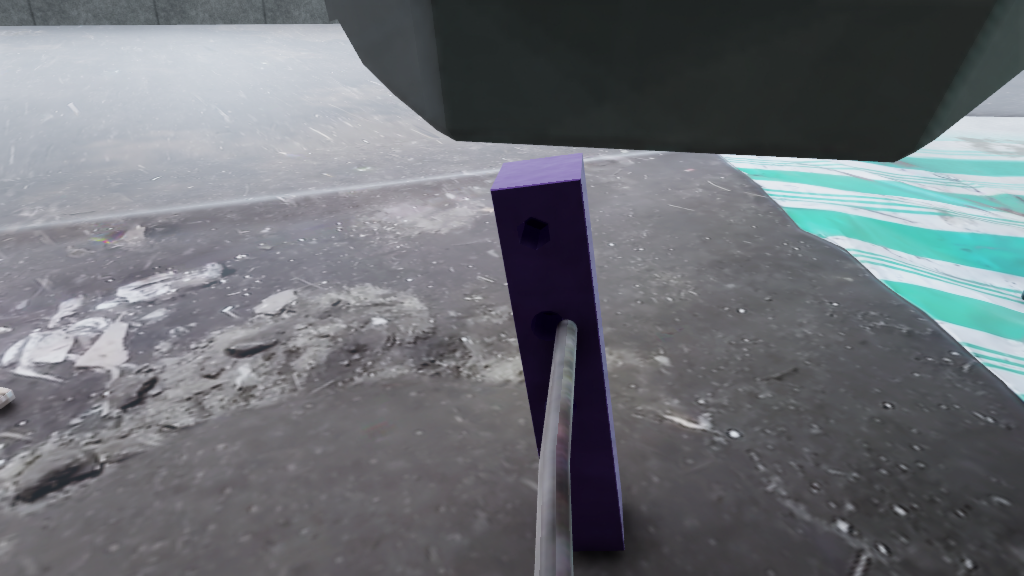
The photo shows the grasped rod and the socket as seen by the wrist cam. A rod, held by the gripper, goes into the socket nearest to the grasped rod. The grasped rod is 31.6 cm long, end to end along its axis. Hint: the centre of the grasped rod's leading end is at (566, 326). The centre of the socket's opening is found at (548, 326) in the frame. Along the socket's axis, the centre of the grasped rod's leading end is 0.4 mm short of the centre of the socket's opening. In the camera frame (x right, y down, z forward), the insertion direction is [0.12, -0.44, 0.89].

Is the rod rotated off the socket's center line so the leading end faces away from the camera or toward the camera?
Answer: Away
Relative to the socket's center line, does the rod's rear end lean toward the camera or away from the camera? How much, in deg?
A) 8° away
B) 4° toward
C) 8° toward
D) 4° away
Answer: B
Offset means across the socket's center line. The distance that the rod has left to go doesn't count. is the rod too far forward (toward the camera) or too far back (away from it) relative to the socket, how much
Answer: too far forward, 1 mm
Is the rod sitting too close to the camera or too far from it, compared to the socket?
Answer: Too close
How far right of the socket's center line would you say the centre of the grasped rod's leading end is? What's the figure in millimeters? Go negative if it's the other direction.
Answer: 7
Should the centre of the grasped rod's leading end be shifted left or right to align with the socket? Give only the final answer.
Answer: Left
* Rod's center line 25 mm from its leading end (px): (565, 359)
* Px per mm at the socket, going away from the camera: 2.4
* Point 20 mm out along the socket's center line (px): (544, 355)
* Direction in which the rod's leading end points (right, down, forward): [0.10, -0.38, 0.92]
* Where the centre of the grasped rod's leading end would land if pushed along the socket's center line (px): (566, 325)
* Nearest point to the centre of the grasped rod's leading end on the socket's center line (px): (548, 326)
